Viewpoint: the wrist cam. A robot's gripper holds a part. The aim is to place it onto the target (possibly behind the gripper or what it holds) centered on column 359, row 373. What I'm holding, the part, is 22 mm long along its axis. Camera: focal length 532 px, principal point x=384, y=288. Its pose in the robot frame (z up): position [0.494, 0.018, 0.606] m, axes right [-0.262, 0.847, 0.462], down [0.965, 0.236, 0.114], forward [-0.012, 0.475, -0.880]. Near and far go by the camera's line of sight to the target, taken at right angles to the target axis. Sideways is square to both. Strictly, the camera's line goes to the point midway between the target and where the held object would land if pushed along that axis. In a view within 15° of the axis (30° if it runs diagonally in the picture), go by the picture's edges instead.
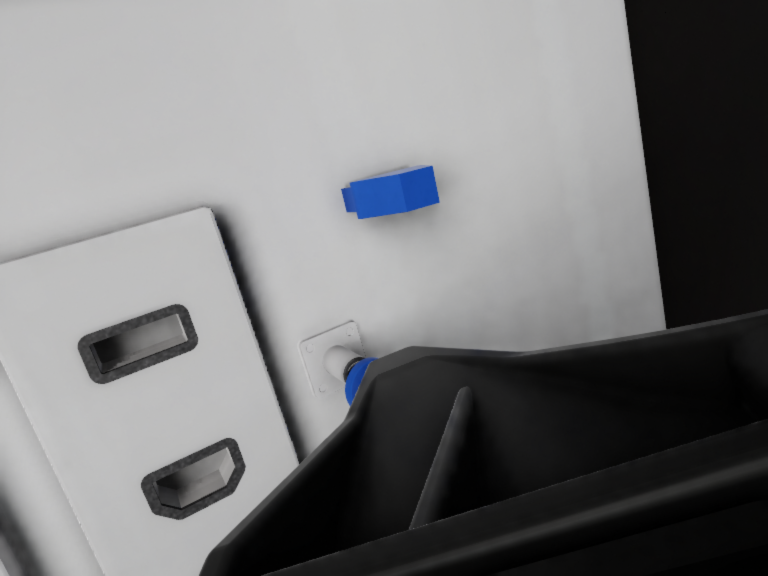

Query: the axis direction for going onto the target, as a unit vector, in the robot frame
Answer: [0.00, 0.00, -1.00]

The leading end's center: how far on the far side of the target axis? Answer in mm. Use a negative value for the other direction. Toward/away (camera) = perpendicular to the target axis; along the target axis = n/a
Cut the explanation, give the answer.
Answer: 1.9

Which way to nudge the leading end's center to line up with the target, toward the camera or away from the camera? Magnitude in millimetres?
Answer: toward, 1.9 mm

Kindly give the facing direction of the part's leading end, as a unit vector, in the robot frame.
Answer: [0.10, -0.08, -0.99]

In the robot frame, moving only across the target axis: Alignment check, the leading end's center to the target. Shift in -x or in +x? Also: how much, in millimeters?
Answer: -x, 1.8 mm

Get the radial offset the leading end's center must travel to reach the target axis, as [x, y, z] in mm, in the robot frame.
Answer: [-1.8, -1.4, 0.0]

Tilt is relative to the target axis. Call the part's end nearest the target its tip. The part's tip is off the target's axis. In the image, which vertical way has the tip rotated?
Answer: Down

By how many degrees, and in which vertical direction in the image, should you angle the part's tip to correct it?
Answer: 7° up

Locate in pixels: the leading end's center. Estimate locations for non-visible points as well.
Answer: x=369, y=385

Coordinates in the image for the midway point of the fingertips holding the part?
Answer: x=406, y=378

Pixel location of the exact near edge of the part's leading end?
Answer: x=348, y=372

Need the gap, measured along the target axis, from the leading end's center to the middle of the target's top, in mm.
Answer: 4.2 mm

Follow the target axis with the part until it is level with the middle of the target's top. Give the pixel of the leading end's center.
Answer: x=362, y=381

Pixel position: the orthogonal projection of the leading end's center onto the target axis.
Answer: x=366, y=377

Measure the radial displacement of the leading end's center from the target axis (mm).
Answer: 2.3 mm
